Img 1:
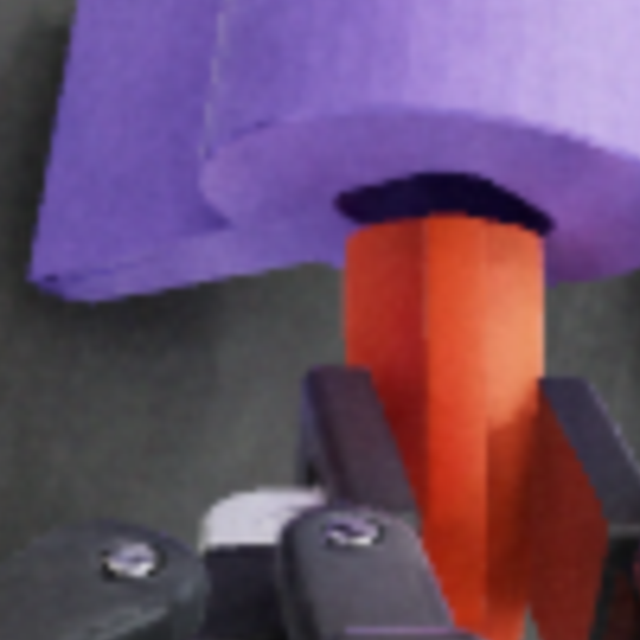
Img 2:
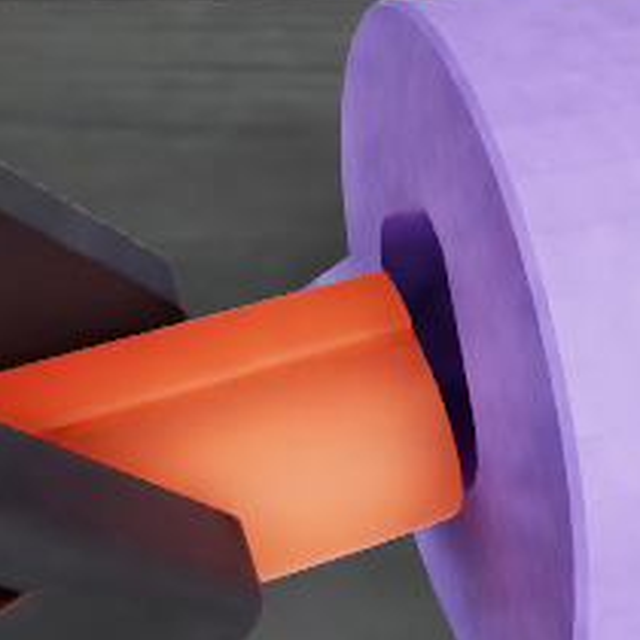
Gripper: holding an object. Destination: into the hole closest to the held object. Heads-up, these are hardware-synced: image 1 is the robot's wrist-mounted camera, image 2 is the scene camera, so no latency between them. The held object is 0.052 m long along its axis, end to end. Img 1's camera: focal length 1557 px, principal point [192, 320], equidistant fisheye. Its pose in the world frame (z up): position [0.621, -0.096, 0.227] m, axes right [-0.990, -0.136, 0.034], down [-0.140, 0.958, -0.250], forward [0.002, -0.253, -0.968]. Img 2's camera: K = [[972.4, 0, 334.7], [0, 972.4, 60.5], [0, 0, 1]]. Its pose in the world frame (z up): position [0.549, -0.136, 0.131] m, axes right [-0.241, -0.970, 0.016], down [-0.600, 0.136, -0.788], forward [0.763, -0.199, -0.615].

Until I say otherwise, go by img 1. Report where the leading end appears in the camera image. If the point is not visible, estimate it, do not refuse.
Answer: [443, 238]
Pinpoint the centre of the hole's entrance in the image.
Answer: [444, 212]
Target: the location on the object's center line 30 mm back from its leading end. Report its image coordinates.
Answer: [444, 497]
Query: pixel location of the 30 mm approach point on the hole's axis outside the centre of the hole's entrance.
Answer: [418, 474]
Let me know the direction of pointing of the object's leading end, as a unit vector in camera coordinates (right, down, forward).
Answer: [0.04, -0.96, 0.26]
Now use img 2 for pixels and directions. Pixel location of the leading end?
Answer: [405, 380]
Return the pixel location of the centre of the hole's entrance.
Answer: [422, 333]
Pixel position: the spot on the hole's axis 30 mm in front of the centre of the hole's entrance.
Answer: [51, 408]
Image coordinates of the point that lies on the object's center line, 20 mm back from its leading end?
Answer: [172, 450]
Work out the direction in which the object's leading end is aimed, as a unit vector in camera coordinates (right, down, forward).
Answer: [0.94, -0.19, 0.28]
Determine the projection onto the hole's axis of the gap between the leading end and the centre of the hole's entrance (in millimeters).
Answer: 1.5 mm
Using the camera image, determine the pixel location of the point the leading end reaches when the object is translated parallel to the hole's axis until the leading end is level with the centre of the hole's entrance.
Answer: [422, 376]
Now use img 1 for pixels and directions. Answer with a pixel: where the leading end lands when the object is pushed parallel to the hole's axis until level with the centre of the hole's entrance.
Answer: [444, 226]
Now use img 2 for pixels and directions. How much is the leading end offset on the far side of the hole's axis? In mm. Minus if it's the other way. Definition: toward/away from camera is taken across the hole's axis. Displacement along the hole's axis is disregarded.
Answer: 3.4
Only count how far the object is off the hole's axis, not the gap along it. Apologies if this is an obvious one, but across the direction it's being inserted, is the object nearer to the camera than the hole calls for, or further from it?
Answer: further
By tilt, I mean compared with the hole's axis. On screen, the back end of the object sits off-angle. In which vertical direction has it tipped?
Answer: Down
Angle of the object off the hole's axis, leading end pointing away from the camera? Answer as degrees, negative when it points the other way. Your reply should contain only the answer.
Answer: 4
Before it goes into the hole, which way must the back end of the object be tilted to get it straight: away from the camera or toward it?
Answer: The back end must be tilted 4° away from the camera.
